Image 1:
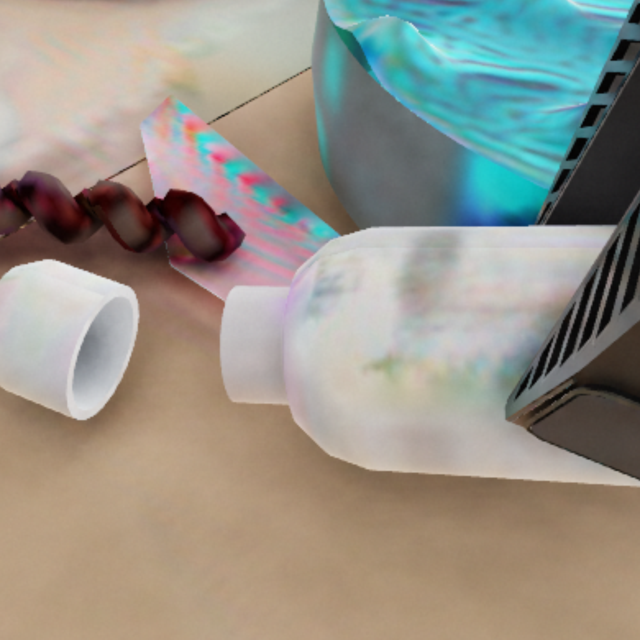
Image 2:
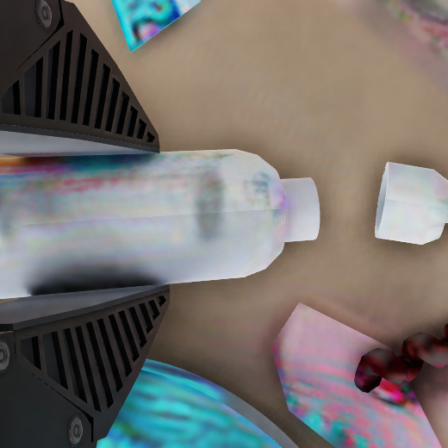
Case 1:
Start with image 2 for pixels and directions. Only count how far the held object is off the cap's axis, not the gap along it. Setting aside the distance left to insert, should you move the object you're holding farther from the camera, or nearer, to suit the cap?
Farther
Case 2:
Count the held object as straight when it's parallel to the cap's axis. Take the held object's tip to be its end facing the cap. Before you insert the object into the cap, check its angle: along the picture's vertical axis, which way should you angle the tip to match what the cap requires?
Down
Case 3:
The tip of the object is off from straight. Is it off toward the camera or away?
away
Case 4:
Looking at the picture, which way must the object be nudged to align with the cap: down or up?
Up
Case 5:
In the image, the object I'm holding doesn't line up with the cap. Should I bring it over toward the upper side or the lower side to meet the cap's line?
upper
